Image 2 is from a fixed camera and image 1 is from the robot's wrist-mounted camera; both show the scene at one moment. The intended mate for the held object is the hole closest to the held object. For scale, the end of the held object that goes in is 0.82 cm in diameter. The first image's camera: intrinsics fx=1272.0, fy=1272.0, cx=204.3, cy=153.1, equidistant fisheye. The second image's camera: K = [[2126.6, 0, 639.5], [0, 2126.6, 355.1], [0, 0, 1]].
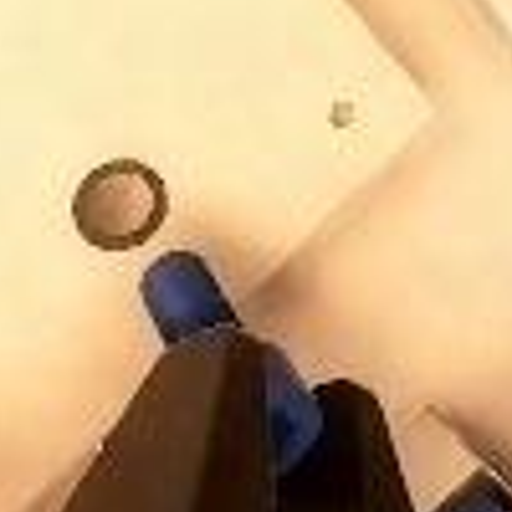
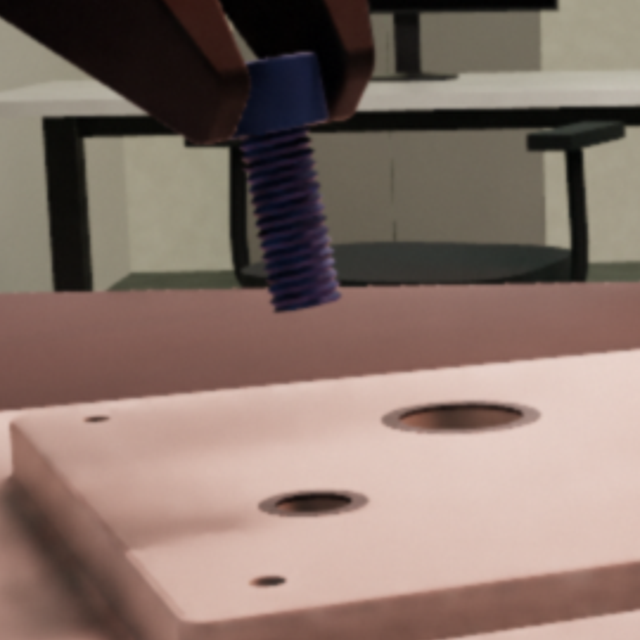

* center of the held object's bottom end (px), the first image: [172, 279]
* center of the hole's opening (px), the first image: [120, 206]
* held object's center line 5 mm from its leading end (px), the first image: [186, 305]
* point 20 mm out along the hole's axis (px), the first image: [163, 270]
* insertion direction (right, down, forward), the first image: [-0.30, -0.33, 0.89]
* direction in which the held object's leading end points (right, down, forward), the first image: [-0.32, -0.48, 0.82]
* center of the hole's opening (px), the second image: [313, 502]
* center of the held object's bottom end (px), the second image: [307, 304]
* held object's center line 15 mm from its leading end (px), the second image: [280, 174]
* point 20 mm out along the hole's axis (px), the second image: [306, 332]
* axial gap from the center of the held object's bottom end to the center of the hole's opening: 23.2 mm
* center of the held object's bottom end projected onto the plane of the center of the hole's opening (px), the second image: [315, 503]
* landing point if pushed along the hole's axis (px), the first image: [121, 203]

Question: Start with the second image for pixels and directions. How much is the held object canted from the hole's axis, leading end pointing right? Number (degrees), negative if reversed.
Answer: 9

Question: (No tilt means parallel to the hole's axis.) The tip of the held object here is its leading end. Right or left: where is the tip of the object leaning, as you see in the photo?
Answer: right

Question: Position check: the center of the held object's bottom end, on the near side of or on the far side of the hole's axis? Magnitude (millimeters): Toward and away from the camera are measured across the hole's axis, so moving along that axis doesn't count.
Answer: 0.3 mm to the near side

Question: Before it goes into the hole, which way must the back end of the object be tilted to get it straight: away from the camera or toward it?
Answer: The back end must be tilted 3° toward the camera.

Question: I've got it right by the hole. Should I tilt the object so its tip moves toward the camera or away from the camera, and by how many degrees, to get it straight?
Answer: Tip away from the camera, 3°
